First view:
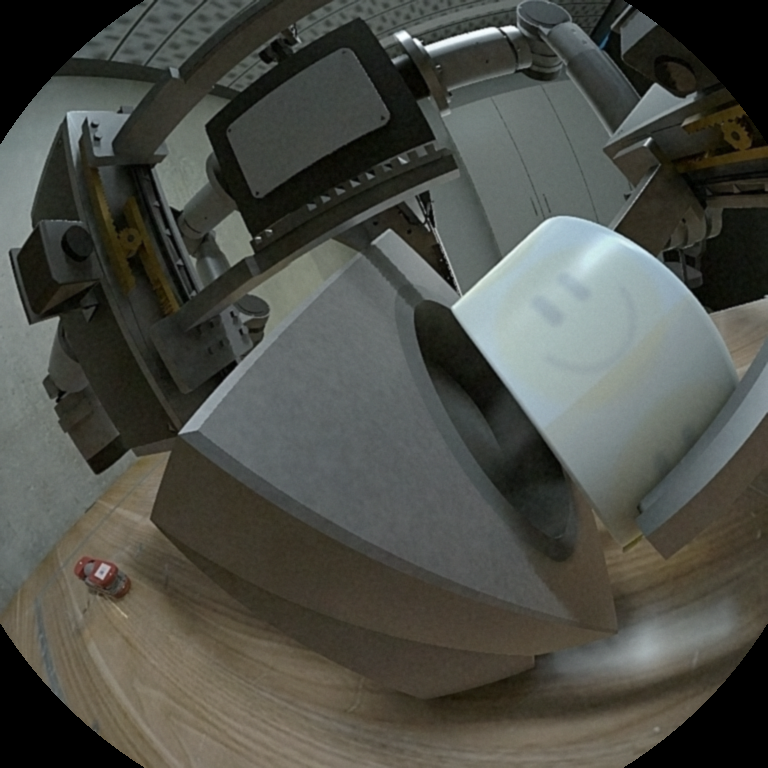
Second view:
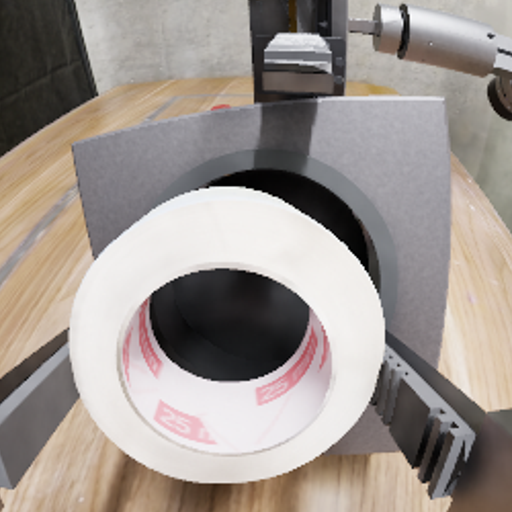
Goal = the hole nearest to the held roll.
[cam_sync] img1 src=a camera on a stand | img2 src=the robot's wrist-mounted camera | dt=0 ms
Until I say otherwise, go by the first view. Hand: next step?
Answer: Swing the held roll's back end 6° toward the bottom of the picture and 8° to the near side, pivoting on its leading end. Shift the held roll 8.3 mm toward the top of the picture and 5.1 mm to the far side. Then push it straight in.
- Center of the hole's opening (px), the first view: (507, 407)
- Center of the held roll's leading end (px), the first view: (545, 425)
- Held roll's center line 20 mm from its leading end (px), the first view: (611, 369)
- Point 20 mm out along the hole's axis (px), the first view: (573, 362)
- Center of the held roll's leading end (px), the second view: (224, 313)
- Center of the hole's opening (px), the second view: (260, 292)
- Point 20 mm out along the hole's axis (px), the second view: (251, 322)
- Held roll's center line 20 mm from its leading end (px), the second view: (223, 349)
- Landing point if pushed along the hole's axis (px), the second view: (228, 303)
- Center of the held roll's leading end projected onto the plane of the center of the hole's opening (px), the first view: (519, 440)
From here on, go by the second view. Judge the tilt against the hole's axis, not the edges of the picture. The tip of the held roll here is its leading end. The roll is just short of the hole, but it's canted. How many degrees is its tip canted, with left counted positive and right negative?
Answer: +9°
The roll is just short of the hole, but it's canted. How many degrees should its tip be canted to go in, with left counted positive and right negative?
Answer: -9°
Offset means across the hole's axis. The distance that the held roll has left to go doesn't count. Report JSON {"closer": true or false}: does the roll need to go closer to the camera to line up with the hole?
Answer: {"closer": true}
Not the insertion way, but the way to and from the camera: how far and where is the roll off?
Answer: 6.6 mm too far from the camera
